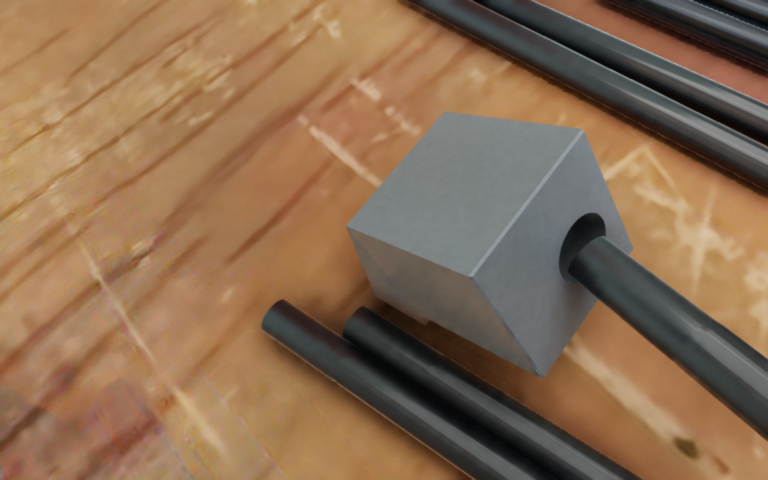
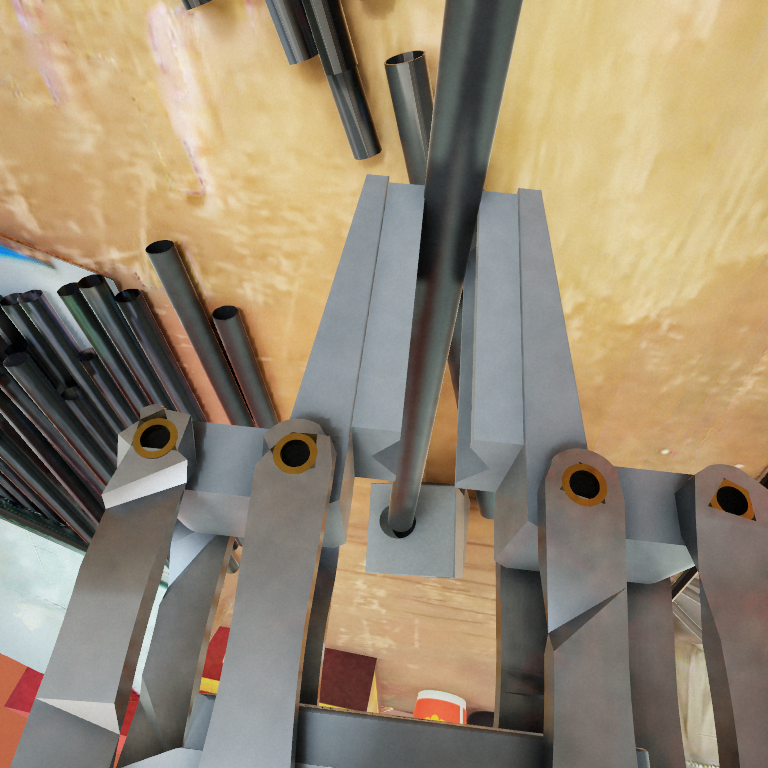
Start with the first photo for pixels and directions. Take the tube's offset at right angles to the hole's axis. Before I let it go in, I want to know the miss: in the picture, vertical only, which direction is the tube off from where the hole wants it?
Down

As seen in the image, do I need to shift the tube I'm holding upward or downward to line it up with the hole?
upward

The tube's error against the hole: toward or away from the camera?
Toward

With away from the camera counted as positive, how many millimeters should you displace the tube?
1.1 mm

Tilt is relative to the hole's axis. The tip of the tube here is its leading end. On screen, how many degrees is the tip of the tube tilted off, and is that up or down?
20°, up

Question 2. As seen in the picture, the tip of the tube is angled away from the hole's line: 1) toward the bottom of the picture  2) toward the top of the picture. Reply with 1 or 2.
2

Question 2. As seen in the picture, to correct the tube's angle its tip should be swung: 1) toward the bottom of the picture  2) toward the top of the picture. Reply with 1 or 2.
1

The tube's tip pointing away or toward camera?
toward

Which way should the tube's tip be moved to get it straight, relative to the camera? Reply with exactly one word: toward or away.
away

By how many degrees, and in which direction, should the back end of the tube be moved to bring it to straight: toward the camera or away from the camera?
10°, toward the camera
